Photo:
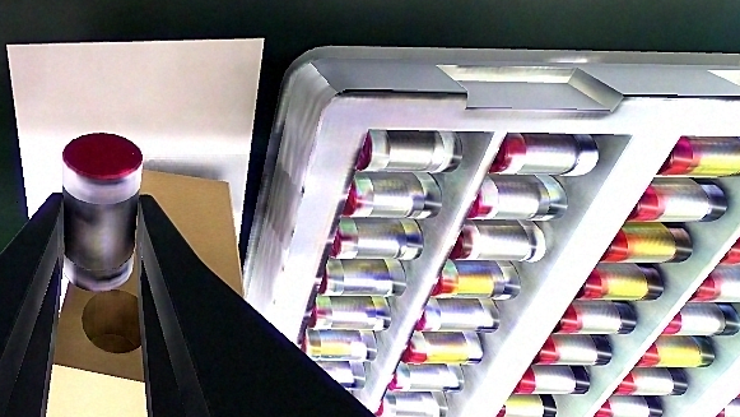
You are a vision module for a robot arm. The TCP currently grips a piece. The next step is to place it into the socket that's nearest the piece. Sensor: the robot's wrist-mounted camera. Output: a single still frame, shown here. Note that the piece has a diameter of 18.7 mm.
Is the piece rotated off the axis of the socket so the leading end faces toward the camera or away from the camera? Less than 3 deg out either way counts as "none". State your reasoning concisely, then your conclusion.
Leading end at (96, 263)
30 mm back along its center line: (102, 166)
If it were straight, that would be at (104, 170)
The difference has a component of 3.6 px away from the camera
At about 2.67 px/mm, that's 3.6 / 2.67 = 1.3 mm
Its rear end leans asin(1.3 / 30) = 2° that way, so its leading end points toward the camera
Answer: none
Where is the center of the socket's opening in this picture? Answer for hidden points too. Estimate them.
(116, 319)
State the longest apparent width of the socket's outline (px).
70 px
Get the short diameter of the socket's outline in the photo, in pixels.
63 px
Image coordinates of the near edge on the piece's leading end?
(93, 293)
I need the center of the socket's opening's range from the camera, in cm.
14.7 cm
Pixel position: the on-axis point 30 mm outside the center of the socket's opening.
(125, 239)
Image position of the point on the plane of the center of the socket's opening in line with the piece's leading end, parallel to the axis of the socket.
(92, 317)
